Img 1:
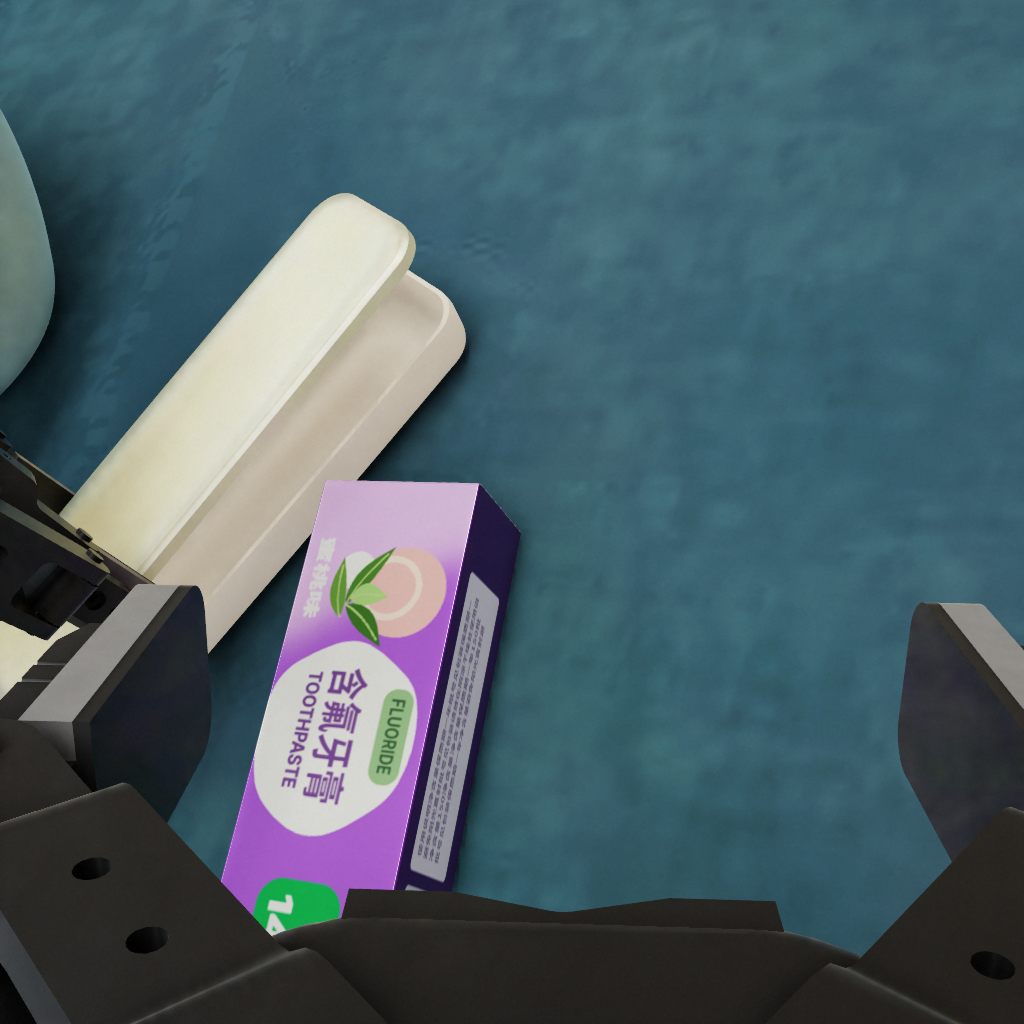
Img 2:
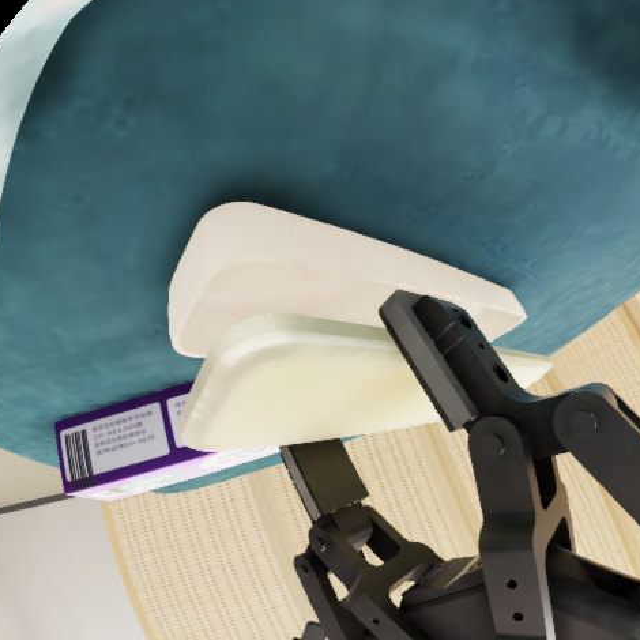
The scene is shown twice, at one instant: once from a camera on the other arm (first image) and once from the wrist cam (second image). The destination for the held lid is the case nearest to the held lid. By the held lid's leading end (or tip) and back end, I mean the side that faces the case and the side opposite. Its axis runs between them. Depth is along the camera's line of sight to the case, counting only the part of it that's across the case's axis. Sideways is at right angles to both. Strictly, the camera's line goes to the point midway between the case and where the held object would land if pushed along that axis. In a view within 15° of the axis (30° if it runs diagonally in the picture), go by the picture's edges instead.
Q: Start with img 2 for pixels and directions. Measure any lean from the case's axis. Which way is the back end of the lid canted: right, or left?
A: It's canted right.
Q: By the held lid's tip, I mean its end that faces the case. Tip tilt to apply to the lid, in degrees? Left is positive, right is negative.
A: -5°
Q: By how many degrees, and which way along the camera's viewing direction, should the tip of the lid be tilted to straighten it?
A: 7° toward the camera
